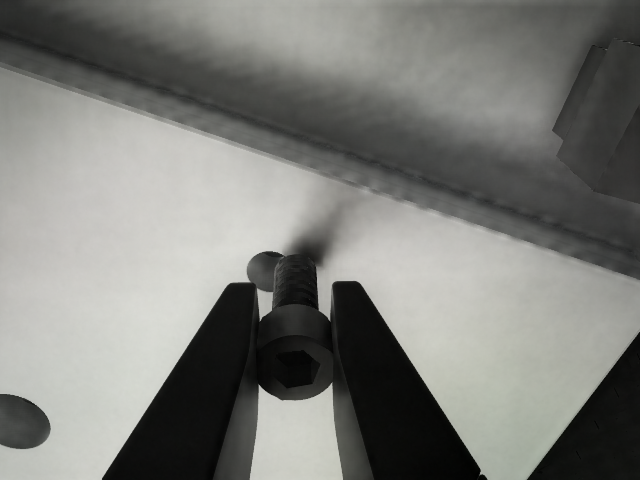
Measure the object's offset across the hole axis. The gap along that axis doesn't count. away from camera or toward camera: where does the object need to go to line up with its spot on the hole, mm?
away from camera, 3 mm
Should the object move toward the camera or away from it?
away
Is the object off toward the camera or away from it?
toward
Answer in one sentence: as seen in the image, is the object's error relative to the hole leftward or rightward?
Its error is rightward.
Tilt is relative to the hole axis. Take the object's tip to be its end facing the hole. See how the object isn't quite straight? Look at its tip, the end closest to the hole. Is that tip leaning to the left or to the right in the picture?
Left
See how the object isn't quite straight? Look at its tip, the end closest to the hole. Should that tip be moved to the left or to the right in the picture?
Right
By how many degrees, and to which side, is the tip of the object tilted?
3° to the left
